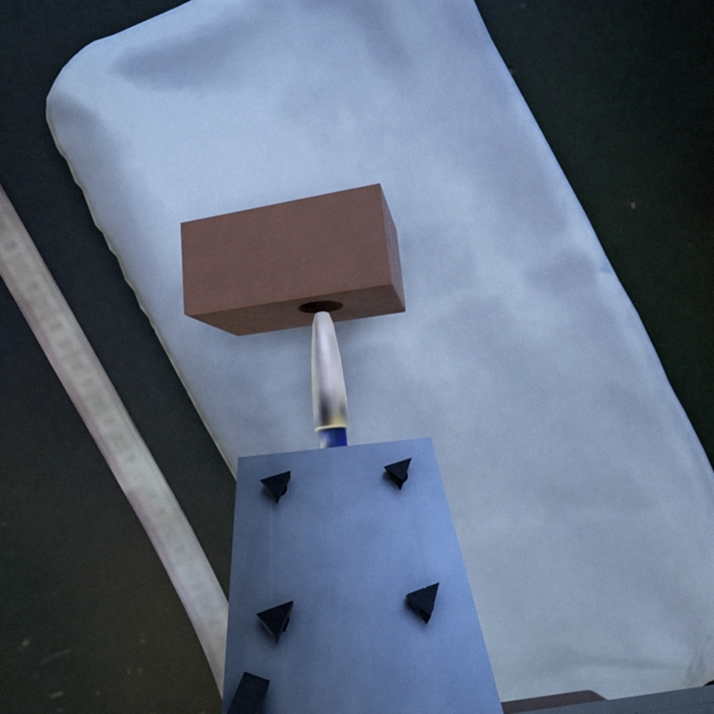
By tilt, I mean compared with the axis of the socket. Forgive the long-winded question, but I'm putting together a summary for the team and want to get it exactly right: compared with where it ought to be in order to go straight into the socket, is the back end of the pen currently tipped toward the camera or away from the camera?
Toward
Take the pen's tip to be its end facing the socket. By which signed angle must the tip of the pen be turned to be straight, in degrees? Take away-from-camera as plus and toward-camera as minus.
-7.6°
